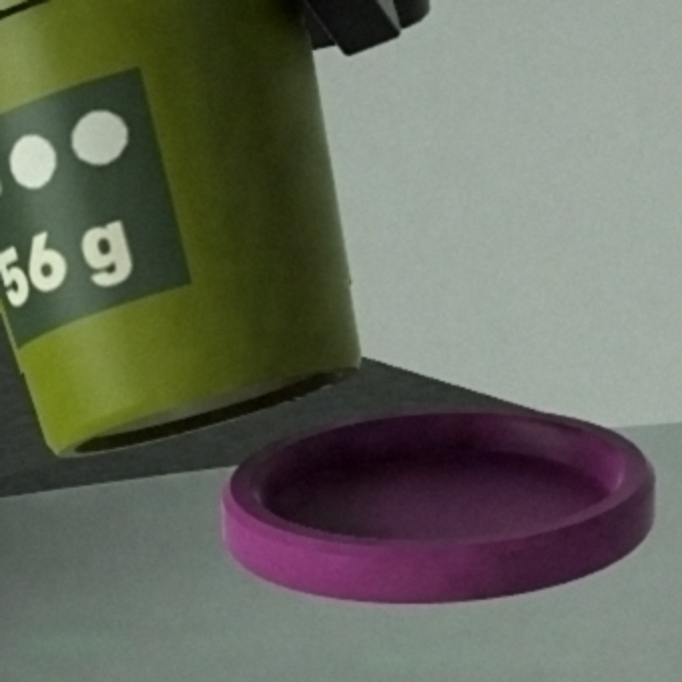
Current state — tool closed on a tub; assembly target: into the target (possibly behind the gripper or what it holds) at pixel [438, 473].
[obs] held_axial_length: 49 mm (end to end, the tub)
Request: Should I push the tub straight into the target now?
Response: No. Swing the tub's back end 13 degrees right and 24 degrees towards the camera, pivoting on its leading end. Move the tub 25.7 mm right and 1.8 mm away from the camera. Then slide it straight in.
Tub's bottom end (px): (209, 412)
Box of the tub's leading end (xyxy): [51, 364, 364, 459]
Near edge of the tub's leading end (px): (187, 402)
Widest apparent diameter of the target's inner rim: 367 px
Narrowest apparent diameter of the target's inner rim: 123 px
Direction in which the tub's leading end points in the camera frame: [0.28, 0.96, -0.05]
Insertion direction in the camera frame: [0.03, 0.94, 0.34]
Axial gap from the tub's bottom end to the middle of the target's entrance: 9.6 mm
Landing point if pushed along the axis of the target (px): (214, 492)
